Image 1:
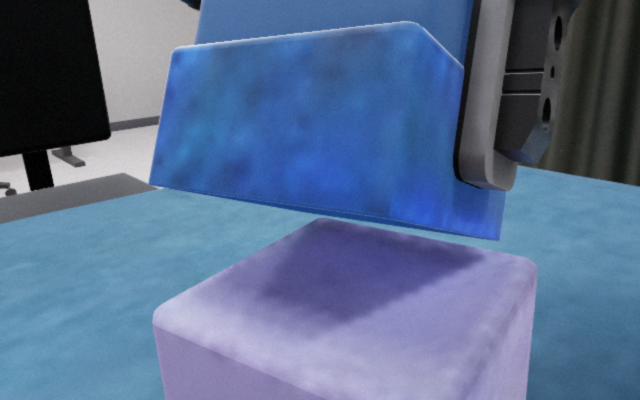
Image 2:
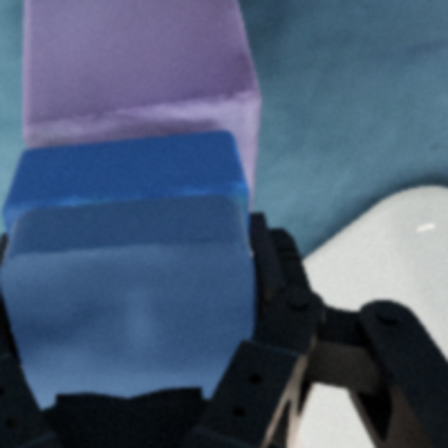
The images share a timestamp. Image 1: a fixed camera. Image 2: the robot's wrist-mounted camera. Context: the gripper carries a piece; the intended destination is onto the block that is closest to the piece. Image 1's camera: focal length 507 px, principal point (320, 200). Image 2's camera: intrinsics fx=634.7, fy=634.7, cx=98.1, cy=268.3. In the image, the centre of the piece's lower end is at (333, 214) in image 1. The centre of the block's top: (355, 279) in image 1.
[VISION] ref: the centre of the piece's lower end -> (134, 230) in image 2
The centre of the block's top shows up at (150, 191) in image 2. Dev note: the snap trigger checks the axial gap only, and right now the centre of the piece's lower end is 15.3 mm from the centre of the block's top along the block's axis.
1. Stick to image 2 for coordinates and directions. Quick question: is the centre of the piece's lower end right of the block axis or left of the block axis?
left
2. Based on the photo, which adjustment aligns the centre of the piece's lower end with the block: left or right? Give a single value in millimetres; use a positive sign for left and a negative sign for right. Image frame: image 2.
-6
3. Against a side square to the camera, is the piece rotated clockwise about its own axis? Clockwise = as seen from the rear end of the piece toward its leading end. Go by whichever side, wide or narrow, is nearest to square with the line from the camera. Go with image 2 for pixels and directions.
no
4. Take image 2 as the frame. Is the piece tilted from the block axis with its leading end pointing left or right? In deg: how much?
right, 3°
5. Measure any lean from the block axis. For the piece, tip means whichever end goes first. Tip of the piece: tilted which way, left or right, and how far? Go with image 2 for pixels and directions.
3° to the right
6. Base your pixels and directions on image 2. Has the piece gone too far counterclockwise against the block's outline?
No
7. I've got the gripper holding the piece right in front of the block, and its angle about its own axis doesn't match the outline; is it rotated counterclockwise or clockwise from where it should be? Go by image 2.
It's rotated 2° clockwise from where it should be.
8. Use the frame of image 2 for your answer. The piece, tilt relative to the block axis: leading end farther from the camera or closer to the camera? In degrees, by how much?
farther, 24°
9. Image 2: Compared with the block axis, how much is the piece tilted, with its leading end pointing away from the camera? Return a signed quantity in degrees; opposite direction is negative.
24
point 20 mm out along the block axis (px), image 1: (353, 201)
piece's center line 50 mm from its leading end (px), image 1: (365, 13)
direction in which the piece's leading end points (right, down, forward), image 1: [-0.16, 0.99, -0.04]
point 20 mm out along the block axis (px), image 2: (156, 242)
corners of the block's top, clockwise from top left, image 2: (23, 137), (260, 101), (250, 233), (70, 257)
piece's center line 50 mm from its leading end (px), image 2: (133, 337)
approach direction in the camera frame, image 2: [-0.05, -0.86, 0.51]
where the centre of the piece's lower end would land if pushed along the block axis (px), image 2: (130, 192)
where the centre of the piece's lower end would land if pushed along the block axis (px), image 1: (335, 272)
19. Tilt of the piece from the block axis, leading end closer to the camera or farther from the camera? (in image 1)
closer
